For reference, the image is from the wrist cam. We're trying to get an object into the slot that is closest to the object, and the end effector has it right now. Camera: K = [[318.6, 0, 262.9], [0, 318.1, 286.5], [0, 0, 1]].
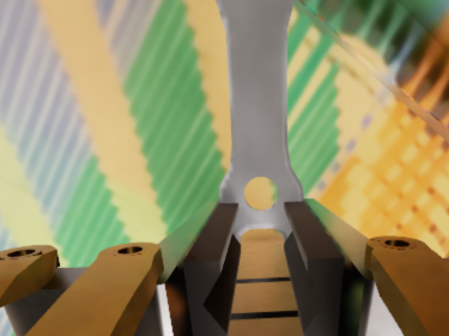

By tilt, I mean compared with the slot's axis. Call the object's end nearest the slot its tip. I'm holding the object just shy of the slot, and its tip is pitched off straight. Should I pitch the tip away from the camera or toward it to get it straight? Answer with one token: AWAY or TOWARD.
TOWARD

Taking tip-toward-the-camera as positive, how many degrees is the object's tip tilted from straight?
-4 degrees

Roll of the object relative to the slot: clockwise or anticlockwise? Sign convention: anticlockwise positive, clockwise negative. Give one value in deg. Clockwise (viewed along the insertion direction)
-2

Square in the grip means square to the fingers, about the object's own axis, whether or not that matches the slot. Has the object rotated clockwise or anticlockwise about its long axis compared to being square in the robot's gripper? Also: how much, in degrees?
1° clockwise

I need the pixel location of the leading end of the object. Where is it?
(262, 251)

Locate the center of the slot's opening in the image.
(264, 315)

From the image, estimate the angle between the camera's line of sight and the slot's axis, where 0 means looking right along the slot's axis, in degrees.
59

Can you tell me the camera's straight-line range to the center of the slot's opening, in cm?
15.2 cm

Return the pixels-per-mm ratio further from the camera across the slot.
1.1

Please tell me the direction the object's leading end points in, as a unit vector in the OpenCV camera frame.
[0.03, 0.86, 0.50]

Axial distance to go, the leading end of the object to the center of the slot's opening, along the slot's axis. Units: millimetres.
32.0 mm

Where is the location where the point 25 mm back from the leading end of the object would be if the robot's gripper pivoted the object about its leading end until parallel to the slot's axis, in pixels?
(259, 191)

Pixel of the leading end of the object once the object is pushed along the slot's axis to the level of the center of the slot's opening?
(265, 315)
